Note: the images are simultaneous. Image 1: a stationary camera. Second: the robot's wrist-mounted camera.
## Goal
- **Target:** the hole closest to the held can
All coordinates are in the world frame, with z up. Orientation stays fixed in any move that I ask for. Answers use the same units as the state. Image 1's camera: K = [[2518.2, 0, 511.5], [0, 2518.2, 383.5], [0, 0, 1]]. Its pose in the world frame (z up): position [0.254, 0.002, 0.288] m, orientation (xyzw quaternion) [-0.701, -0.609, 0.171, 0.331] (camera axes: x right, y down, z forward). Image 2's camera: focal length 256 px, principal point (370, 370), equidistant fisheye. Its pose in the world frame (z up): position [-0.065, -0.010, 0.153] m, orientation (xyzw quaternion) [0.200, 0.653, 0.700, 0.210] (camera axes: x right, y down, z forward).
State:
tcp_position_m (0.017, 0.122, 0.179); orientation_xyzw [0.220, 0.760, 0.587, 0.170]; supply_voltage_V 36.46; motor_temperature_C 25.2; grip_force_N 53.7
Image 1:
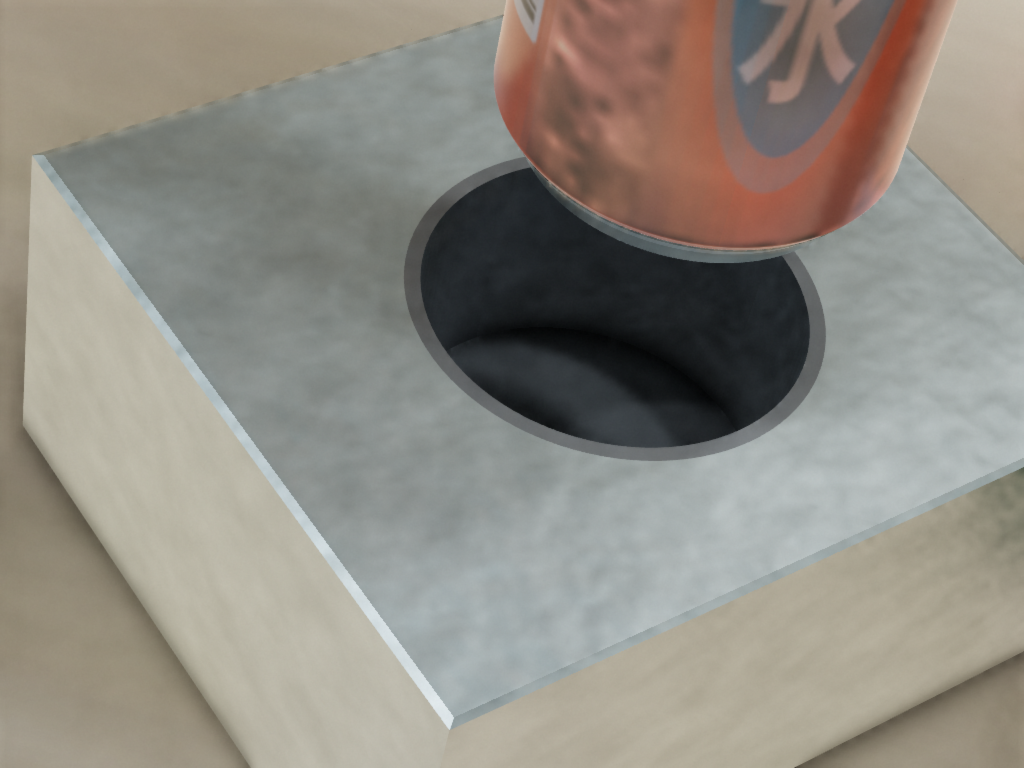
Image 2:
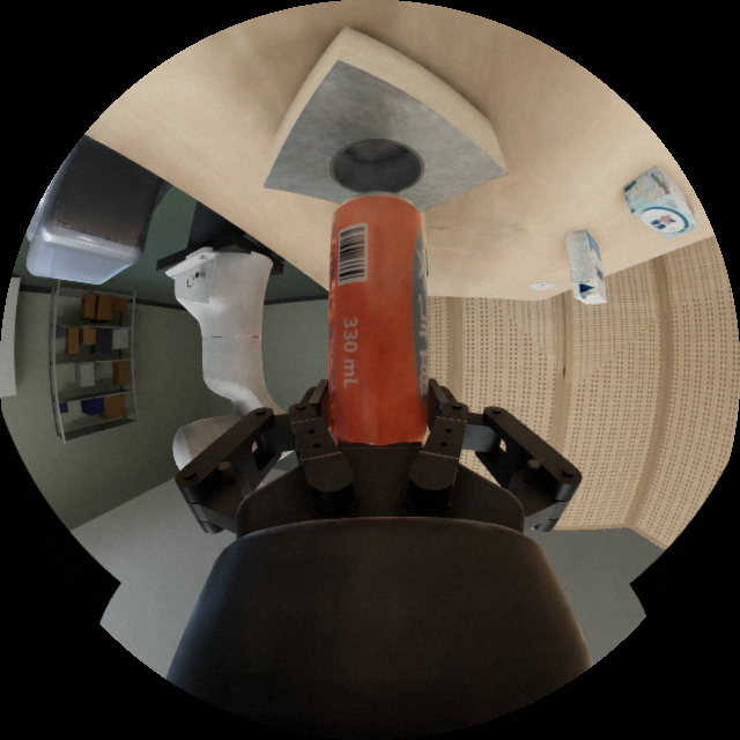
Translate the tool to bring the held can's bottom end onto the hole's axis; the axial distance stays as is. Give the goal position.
(0.015, 0.119, 0.179)
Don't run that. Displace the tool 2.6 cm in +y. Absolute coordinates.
(0.017, 0.148, 0.179)
